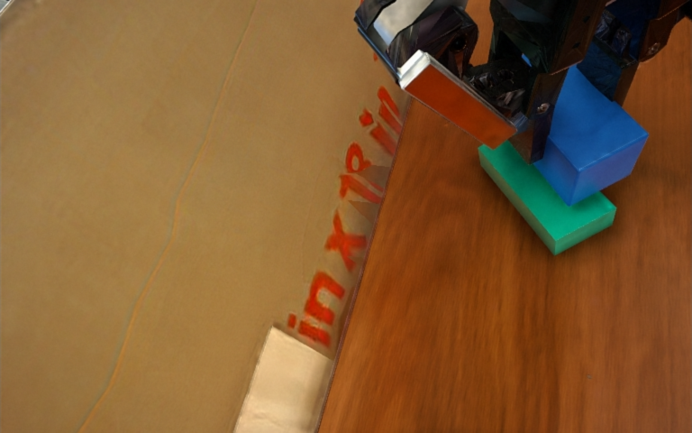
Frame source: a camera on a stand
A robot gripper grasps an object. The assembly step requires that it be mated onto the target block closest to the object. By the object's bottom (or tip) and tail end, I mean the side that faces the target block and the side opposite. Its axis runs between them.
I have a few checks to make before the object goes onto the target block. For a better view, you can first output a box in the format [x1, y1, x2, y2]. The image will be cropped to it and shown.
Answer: [382, 0, 692, 310]
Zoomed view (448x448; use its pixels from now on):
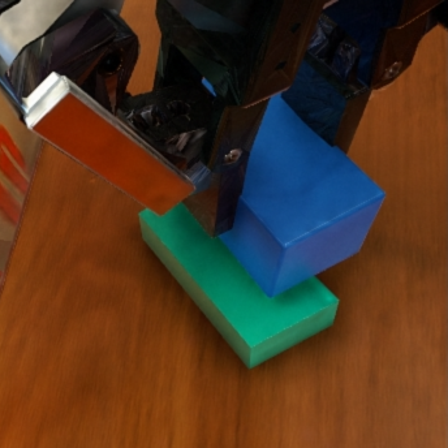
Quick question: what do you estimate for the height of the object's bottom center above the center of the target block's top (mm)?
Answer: 5.2 mm
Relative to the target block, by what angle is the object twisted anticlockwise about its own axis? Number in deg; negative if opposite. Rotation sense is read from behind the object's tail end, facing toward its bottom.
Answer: -0.8
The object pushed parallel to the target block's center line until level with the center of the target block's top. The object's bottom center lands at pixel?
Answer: (250, 215)
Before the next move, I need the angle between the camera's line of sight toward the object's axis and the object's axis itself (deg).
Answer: 33.9 degrees
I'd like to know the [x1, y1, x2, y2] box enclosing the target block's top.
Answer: [137, 171, 340, 348]
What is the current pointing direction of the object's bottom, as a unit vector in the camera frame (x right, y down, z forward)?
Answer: [0.27, 0.42, 0.86]
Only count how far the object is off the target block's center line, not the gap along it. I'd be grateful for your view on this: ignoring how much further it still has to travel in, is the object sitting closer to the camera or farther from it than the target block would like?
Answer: farther
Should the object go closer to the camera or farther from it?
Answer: Closer
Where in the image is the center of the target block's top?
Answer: (230, 252)
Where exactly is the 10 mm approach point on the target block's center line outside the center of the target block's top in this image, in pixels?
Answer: (230, 233)
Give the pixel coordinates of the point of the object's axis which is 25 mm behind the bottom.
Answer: (261, 154)
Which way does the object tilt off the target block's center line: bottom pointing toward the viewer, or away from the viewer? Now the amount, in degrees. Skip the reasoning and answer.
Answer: Away, 4.3 degrees
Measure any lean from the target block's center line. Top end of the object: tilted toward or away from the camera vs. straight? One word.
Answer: toward
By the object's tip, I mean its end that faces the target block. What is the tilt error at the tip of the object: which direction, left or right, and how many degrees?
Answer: Left, 3.9°
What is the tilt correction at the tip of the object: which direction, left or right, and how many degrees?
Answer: Right, 3.9°
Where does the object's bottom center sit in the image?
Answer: (251, 204)
